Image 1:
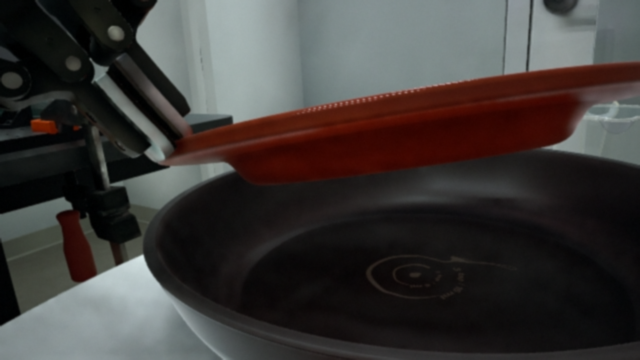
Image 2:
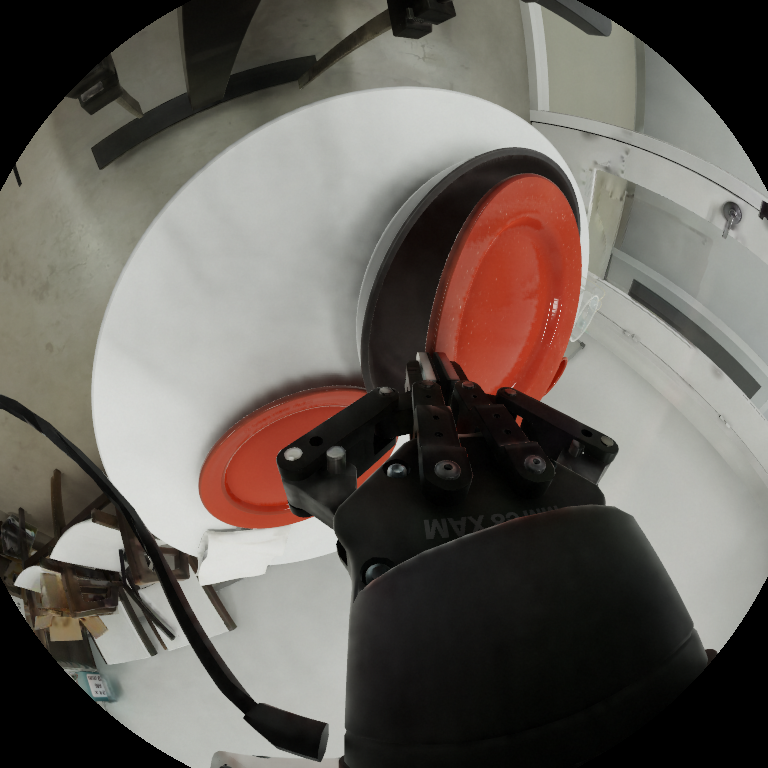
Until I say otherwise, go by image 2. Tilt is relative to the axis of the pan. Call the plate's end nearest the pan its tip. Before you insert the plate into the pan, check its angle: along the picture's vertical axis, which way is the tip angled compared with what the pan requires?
Down
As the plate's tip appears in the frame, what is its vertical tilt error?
Tip tilted down
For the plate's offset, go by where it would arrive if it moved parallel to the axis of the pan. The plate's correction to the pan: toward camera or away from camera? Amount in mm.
Away from camera, 15 mm.
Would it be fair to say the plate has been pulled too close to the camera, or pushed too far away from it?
pulled
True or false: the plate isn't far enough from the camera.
True
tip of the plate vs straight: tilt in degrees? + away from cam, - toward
+2.2°
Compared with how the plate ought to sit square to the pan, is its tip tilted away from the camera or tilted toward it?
Away from the camera
